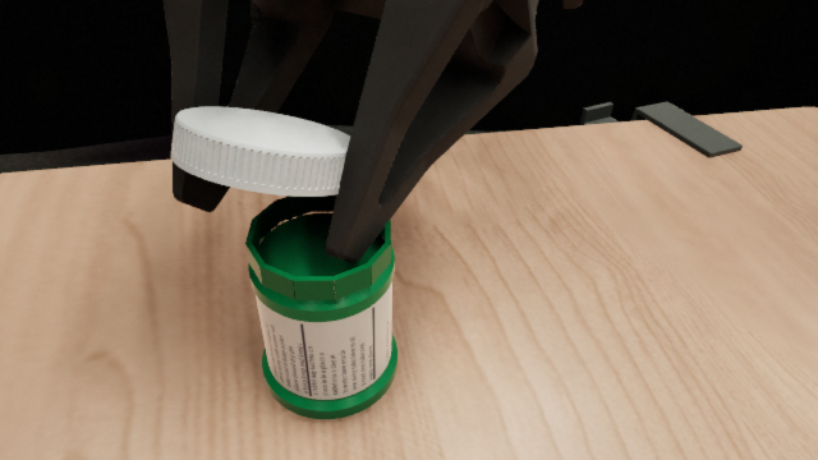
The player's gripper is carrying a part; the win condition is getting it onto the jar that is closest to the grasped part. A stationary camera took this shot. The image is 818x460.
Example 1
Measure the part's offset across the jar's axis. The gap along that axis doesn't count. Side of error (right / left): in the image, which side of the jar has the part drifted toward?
Left
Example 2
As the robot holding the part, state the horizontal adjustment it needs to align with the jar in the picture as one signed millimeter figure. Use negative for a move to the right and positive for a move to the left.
-10.8 mm
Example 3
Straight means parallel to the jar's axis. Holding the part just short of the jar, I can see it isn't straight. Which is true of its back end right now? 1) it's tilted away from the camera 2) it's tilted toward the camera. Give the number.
1
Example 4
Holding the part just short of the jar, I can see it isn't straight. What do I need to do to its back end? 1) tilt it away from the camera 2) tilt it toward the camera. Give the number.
2
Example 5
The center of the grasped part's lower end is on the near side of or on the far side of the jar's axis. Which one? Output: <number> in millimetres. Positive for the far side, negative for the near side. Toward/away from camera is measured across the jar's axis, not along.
+5.7
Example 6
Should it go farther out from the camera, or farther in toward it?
Farther in toward the camera, 5.7 mm.
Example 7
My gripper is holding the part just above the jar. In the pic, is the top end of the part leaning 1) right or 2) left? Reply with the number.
1
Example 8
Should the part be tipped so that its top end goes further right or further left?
left
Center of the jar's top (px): [320, 231]
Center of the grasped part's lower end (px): [266, 167]
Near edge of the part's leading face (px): [274, 194]
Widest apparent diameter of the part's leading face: 185 px
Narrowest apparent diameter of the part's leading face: 46 px
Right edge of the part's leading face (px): [353, 180]
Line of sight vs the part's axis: 75°
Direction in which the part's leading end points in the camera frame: [-0.21, 0.93, 0.31]
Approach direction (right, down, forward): [-0.03, 0.77, 0.63]
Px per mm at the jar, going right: 4.2
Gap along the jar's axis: 16.0 mm
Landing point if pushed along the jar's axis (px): [274, 221]
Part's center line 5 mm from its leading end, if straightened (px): [263, 148]
